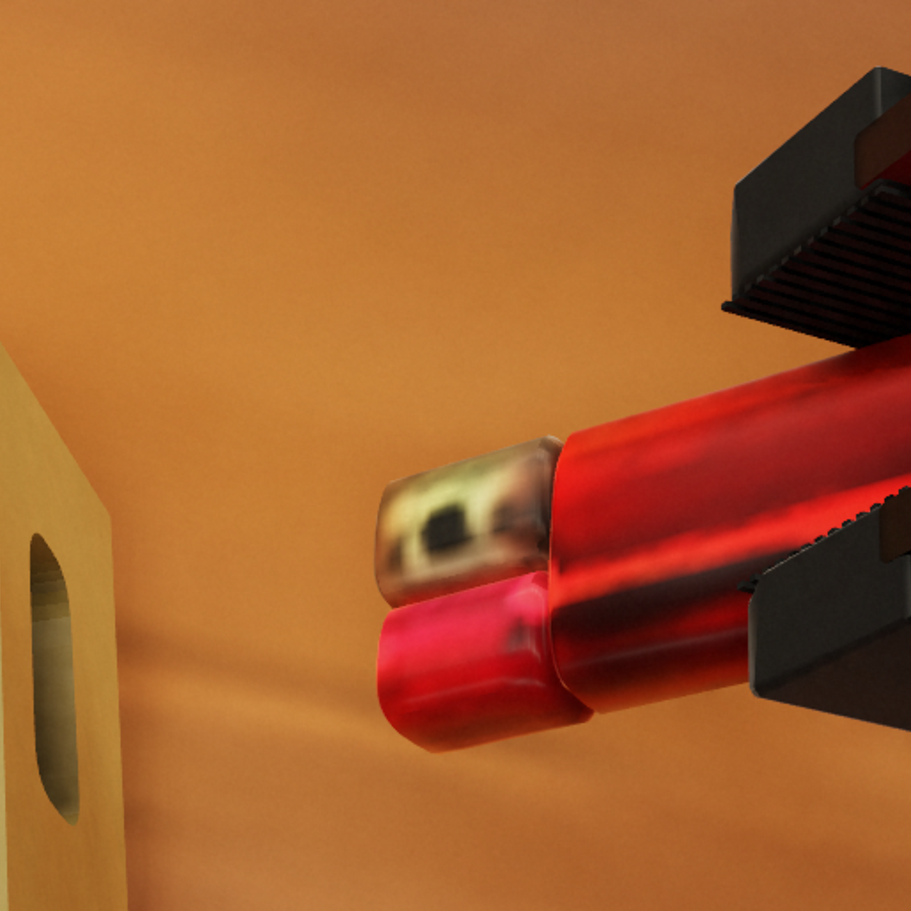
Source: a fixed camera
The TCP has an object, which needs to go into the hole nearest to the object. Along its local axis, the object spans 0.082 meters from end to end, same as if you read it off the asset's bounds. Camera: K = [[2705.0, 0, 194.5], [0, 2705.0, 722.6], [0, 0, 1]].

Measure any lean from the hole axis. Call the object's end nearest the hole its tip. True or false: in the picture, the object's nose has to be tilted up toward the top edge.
True

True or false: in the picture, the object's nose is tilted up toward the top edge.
False

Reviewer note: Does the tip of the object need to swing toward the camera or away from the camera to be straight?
The tip needs to swing 26° toward the camera.

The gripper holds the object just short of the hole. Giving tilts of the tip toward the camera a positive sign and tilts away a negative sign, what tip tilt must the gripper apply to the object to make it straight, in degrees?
+26°
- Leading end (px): (399, 618)
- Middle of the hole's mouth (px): (54, 677)
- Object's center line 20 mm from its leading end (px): (624, 561)
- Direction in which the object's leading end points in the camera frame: [-0.77, 0.19, 0.61]
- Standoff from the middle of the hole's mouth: 27.9 mm
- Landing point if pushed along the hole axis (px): (53, 670)
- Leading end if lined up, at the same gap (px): (400, 626)
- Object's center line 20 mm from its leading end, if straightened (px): (660, 580)
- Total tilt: 26 degrees
